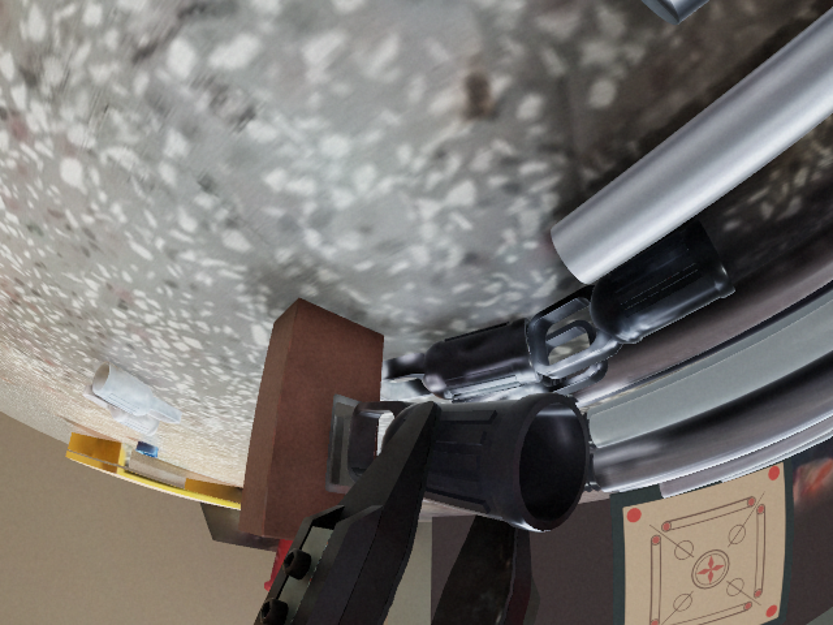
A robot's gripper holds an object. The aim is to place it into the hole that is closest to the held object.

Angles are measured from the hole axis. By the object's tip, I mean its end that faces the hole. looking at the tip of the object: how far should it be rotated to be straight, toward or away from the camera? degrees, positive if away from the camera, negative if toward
-10°
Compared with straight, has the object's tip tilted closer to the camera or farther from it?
Farther from the camera.
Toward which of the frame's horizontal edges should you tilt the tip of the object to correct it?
Toward the bottom edge
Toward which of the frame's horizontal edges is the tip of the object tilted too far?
Toward the top edge
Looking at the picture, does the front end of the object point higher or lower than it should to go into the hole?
higher
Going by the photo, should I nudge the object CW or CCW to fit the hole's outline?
Nudge it 7° CW.
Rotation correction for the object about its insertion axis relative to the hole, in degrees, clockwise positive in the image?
+7
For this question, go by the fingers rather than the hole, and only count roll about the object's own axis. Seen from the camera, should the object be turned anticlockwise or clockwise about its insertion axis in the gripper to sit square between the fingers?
Clockwise
